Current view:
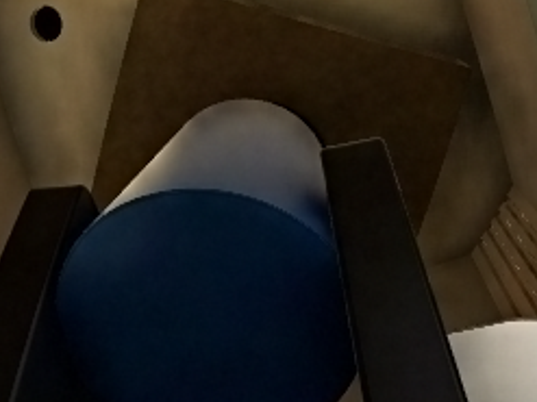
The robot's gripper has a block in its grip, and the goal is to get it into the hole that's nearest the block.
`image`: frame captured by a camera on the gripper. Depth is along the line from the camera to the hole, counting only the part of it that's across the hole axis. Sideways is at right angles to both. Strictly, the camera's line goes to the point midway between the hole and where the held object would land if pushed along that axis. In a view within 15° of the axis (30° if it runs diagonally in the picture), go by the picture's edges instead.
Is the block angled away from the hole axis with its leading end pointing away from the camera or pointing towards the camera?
Away
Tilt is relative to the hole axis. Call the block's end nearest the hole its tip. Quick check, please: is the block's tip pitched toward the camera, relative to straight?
No
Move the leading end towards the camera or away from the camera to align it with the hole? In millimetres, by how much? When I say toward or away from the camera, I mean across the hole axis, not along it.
6.1 mm away
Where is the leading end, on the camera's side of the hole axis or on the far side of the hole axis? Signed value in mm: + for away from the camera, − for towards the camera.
-6.1
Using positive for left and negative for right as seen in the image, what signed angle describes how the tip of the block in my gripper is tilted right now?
3°
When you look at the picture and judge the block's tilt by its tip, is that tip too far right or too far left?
The tip is too far left.
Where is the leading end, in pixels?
x=246, y=177
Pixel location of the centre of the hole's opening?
x=257, y=169
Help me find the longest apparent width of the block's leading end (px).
162
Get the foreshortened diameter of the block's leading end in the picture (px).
151
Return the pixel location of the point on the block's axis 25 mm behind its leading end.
x=235, y=221
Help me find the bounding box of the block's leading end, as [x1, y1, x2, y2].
[166, 98, 327, 251]
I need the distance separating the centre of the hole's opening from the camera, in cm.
14.4 cm
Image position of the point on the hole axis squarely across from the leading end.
x=241, y=208
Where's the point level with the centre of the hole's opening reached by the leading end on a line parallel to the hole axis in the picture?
x=261, y=143
